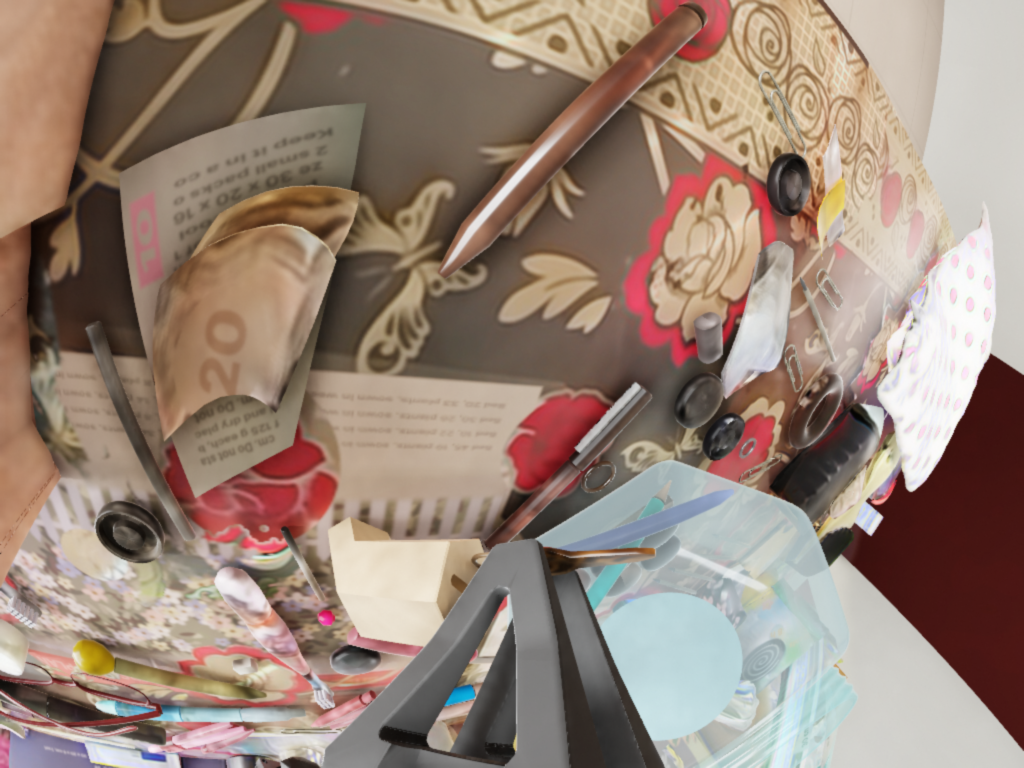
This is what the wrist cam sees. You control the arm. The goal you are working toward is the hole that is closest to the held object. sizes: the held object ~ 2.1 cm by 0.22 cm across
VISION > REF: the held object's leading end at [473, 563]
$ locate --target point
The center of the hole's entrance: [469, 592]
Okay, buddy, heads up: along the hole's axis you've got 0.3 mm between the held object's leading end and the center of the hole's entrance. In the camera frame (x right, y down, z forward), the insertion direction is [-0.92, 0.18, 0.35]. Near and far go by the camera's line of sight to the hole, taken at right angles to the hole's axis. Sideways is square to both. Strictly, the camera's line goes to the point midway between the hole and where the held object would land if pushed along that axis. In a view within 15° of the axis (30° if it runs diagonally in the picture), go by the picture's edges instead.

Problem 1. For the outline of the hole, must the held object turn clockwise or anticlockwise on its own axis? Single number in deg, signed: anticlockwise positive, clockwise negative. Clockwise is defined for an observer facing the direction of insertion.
-2.0
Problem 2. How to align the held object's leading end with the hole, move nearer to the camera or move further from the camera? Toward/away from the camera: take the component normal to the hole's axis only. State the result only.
nearer
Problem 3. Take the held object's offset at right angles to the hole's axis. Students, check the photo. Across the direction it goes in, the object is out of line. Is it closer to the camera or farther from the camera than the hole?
Farther
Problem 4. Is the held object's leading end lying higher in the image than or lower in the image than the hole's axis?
higher
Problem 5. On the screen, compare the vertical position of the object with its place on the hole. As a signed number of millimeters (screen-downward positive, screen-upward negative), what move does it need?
+8.9 mm
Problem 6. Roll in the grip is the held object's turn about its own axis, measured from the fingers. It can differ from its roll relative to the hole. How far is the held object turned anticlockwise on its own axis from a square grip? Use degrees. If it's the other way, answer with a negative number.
1.2
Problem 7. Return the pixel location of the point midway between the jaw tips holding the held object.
[537, 558]
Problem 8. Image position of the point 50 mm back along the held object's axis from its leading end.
[636, 554]
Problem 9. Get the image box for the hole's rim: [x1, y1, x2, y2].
[450, 575, 485, 607]
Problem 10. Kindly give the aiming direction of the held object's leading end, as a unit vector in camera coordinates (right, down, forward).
[-0.92, 0.18, 0.35]
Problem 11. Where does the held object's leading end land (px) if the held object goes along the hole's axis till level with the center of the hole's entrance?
[473, 563]
